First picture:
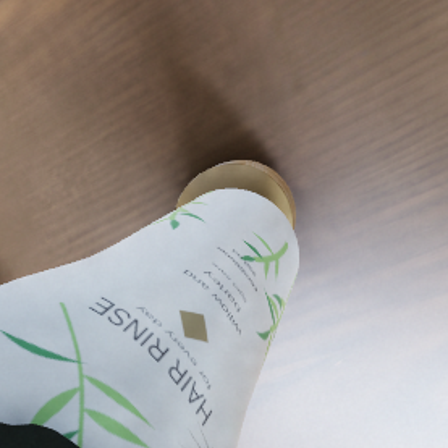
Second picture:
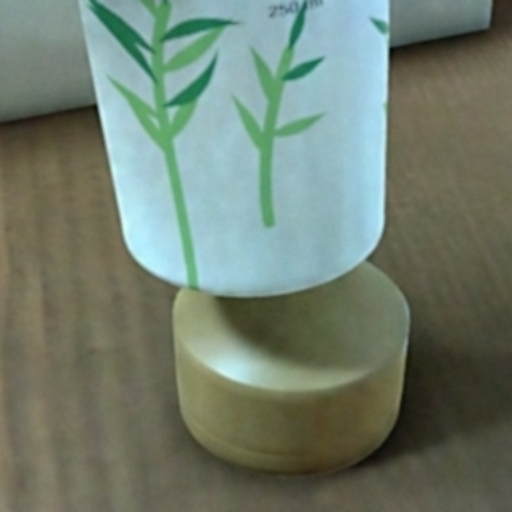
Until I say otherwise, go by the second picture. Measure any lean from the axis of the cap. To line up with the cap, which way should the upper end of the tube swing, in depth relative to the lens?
Toward the lens
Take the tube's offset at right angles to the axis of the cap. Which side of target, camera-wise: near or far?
Near.
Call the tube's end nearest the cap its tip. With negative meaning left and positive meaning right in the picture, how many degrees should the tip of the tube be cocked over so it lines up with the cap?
-3°
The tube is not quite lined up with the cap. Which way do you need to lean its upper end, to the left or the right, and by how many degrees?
To the right, 3°
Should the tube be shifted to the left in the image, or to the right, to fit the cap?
It should be shifted to the right.
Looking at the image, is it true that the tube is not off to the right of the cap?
Yes
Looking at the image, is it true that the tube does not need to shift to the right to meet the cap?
No
